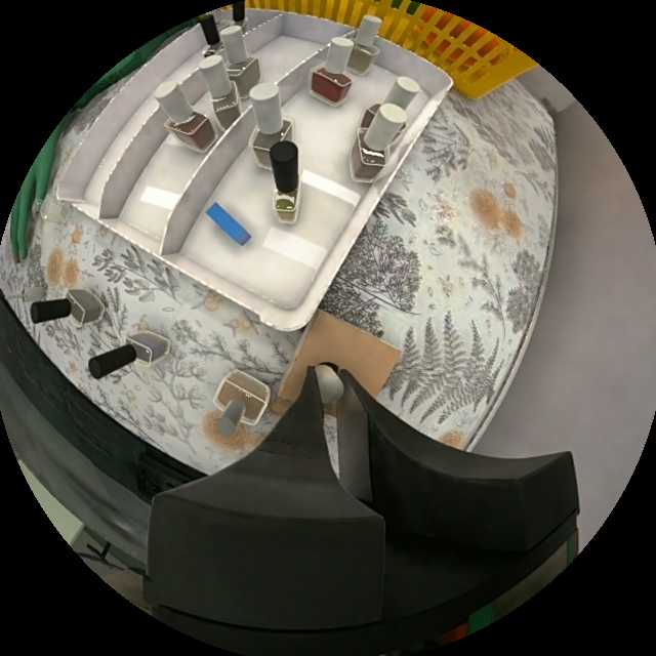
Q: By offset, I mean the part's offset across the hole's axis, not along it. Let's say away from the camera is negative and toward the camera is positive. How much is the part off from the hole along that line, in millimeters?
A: +2 mm

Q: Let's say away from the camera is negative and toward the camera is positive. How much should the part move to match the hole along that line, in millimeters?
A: -2 mm

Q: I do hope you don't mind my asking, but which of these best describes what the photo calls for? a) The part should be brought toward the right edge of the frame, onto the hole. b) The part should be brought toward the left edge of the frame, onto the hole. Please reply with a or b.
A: a

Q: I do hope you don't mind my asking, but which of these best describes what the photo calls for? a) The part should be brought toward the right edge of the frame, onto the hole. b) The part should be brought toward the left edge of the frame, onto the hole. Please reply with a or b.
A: a

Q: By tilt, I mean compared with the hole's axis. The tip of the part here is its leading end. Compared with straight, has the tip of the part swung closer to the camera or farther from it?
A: farther

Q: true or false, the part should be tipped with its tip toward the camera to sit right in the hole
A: true

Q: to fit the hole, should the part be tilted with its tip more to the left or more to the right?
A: right

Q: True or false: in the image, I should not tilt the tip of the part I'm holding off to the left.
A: True
